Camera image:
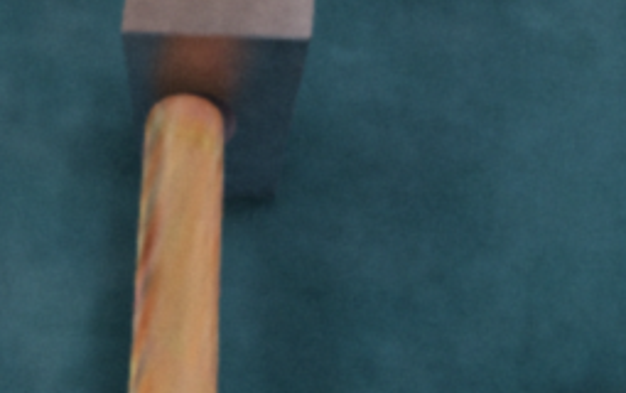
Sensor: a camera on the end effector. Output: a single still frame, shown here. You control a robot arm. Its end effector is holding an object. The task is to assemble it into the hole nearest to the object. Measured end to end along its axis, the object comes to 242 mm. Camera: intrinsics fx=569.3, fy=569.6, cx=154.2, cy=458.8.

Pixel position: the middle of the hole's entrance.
(196, 123)

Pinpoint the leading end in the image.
(184, 124)

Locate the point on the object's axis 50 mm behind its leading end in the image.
(179, 258)

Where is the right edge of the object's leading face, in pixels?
(223, 126)

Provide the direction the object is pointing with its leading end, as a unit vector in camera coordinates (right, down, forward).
[0.05, -0.97, 0.22]

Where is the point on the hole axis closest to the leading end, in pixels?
(194, 139)

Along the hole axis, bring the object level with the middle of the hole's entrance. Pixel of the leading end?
(186, 108)

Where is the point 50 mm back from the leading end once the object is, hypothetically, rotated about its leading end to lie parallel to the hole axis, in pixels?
(169, 263)

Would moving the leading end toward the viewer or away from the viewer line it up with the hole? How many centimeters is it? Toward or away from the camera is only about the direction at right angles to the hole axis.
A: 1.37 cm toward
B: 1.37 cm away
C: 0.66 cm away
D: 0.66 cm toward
C

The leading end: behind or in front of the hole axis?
in front

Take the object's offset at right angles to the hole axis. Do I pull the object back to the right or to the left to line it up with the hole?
right

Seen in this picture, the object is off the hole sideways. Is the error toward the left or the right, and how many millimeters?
Toward the left, 4.0 mm

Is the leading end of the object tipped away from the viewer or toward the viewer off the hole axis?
away

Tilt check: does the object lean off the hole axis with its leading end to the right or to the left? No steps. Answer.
left

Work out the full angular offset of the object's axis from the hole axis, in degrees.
5.3°
